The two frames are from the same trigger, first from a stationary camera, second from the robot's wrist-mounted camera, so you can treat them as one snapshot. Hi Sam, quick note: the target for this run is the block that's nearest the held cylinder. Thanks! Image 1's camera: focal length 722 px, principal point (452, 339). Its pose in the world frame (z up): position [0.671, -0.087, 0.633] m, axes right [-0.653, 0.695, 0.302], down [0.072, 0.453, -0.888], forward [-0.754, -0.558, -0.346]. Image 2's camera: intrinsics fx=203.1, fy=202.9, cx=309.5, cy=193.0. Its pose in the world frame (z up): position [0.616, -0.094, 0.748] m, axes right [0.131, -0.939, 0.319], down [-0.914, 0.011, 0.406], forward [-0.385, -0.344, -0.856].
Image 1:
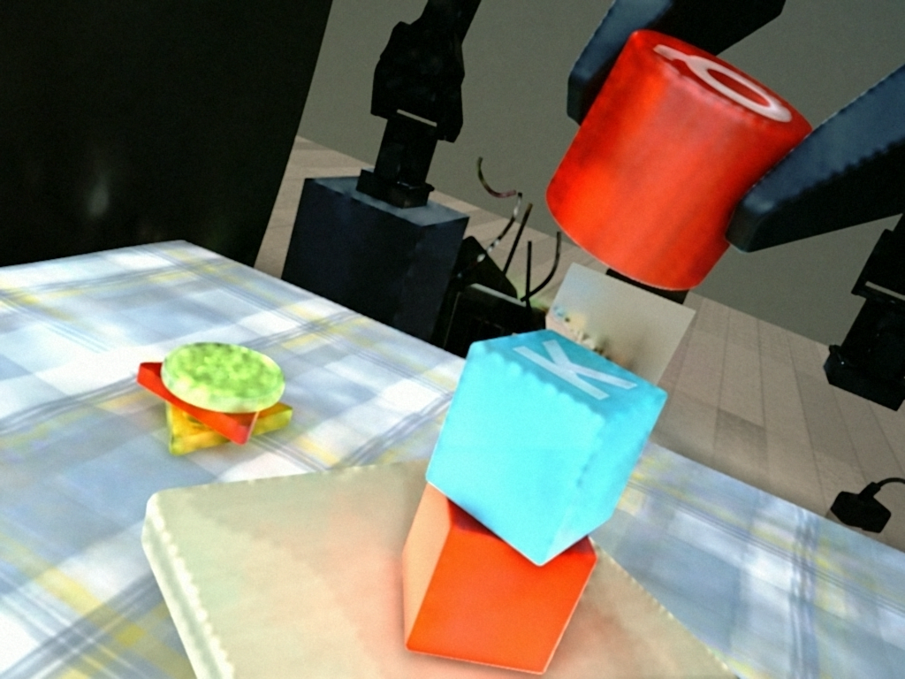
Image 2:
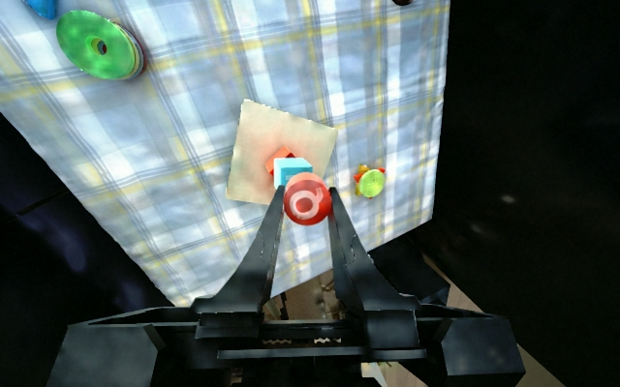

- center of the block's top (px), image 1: (573, 367)
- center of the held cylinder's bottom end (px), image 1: (623, 233)
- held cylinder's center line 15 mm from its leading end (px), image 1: (673, 157)
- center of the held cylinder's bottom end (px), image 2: (305, 192)
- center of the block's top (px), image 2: (296, 183)
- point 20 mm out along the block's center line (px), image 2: (303, 192)
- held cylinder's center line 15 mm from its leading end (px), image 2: (306, 197)
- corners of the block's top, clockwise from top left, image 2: (280, 167), (313, 166), (311, 196), (280, 199)
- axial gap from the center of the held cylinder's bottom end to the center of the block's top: 26.9 mm
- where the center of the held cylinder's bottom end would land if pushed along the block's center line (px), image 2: (296, 179)
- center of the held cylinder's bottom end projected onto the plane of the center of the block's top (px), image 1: (567, 371)
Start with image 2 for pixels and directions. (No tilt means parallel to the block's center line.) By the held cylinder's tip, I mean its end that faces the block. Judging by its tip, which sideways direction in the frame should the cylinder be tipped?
Left
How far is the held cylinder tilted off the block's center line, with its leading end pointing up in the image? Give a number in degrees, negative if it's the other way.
-10
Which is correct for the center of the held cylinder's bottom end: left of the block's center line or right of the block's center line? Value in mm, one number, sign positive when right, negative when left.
-0.2
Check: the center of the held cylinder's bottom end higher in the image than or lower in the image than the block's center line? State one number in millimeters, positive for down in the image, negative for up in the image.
-3.1
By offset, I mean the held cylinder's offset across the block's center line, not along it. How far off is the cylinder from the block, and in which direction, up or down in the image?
3.1 mm up
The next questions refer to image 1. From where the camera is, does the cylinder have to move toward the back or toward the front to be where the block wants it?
back
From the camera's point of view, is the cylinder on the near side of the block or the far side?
The near side.
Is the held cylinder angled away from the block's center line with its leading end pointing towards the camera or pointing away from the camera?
away
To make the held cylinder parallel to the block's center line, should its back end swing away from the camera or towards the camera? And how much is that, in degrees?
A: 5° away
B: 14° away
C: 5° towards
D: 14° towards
B
